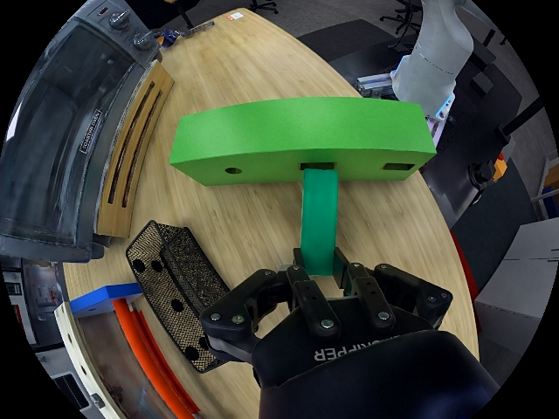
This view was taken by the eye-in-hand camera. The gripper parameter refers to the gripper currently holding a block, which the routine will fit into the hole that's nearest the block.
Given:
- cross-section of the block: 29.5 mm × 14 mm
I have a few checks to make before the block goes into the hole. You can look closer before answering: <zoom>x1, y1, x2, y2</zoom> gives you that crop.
<zoom>220, 130, 380, 290</zoom>
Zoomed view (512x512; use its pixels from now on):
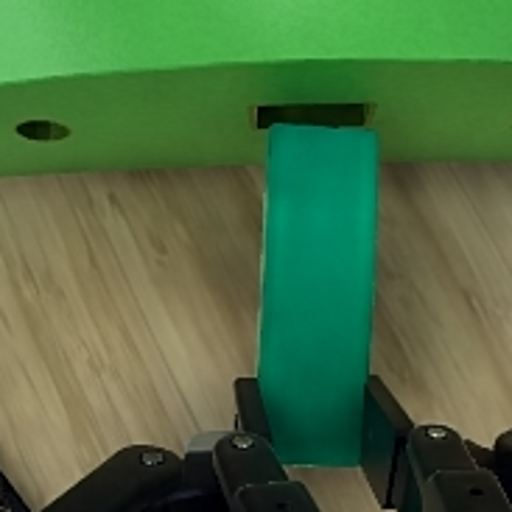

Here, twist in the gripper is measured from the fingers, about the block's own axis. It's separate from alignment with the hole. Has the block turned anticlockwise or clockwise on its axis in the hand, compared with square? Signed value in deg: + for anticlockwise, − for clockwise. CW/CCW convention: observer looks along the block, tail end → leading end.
+2

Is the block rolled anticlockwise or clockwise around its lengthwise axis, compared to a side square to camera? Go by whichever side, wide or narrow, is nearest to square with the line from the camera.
Clockwise

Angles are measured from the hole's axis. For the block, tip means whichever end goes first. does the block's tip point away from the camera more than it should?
no

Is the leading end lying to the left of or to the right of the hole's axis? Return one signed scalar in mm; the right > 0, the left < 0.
+2.4
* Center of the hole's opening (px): (311, 116)
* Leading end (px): (321, 131)
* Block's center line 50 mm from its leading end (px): (314, 314)
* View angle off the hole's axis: 66°
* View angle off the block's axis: 76°
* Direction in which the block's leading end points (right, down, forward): [0.05, -1.00, 0.04]
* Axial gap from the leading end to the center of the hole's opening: 4.4 mm
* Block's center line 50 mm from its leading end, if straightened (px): (329, 313)
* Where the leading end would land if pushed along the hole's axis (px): (320, 116)
